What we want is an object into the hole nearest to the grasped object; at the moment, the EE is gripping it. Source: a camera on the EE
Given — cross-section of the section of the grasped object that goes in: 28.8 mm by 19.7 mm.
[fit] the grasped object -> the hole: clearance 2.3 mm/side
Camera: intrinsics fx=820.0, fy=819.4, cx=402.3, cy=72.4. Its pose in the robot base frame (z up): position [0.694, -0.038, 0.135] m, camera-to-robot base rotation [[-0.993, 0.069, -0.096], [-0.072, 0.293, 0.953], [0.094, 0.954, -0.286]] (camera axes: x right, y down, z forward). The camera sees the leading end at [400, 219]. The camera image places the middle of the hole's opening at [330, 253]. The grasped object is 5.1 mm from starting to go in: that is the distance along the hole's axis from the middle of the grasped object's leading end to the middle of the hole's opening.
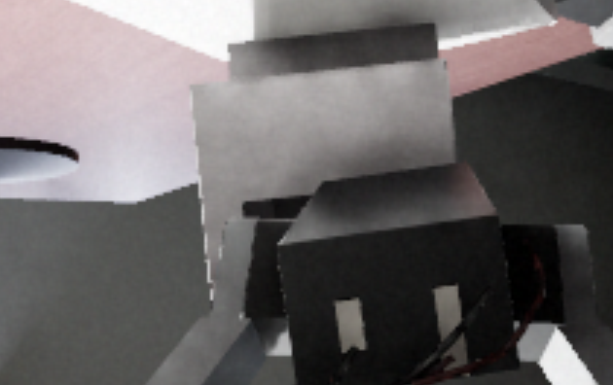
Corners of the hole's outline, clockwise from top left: [241, 201], [406, 184], [418, 304], [254, 321]
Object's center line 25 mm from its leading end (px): [399, 249]
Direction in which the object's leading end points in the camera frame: [0.01, -0.02, 1.00]
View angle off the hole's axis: 13.4 deg
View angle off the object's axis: 11.1 deg
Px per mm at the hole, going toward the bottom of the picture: 5.0
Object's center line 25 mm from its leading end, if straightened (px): [399, 246]
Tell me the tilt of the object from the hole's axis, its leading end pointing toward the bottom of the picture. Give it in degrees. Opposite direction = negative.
-1.1
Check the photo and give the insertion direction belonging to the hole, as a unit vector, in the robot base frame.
[-0.10, 0.95, -0.28]
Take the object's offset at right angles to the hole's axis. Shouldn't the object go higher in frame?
No
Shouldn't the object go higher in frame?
No
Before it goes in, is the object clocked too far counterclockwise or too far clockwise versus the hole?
counterclockwise
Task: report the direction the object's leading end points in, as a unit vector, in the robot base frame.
[-0.10, 0.95, -0.30]
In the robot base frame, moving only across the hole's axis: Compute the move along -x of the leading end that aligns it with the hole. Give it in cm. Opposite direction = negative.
-1.47
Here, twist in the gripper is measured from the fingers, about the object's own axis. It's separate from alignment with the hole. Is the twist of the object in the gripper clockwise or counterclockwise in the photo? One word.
counterclockwise
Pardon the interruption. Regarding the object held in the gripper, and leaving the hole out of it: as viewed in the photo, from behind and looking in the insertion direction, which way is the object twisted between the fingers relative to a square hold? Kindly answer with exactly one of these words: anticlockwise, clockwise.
anticlockwise
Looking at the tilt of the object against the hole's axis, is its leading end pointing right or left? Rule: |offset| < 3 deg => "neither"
neither
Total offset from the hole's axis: 1.62 cm
